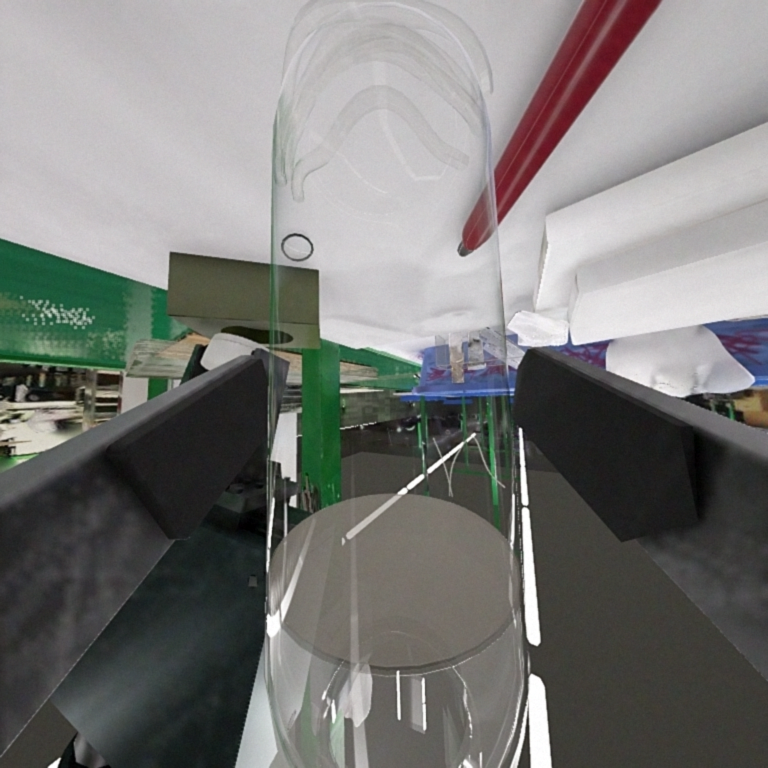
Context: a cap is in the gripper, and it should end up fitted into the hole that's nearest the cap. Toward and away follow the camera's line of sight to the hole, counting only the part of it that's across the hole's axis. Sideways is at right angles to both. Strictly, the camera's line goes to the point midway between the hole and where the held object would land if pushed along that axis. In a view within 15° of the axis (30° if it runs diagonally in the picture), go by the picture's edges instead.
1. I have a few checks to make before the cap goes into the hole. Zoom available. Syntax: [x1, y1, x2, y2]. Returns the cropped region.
[190, 230, 350, 390]
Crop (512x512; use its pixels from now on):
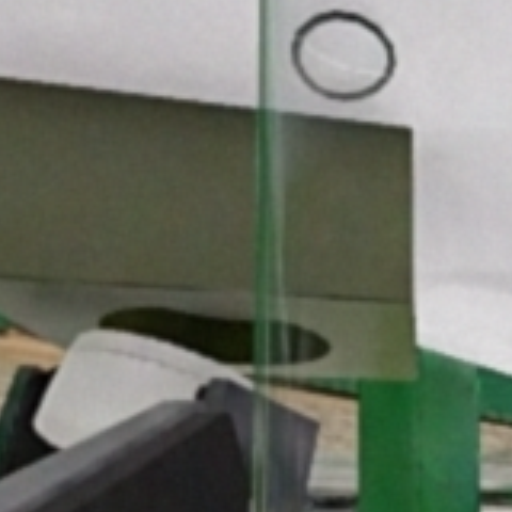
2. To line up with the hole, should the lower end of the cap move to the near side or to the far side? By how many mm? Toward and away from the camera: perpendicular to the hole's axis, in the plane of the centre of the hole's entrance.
Can't tell exactly from this view: somewhere between 1 mm to the near side and 10 mm to the far side. I'd look again from closer, or from another side.
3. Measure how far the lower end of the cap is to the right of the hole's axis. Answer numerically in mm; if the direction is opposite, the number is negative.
-6
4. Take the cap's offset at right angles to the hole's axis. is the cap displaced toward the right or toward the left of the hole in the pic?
toward the left
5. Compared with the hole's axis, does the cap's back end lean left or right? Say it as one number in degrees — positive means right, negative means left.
-18
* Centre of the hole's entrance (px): (222, 340)
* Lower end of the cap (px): (187, 383)
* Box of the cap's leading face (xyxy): [76, 329, 286, 425]
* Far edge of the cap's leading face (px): (185, 409)
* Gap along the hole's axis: 10 mm
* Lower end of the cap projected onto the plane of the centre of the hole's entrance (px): (188, 333)
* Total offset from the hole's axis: 7 mm
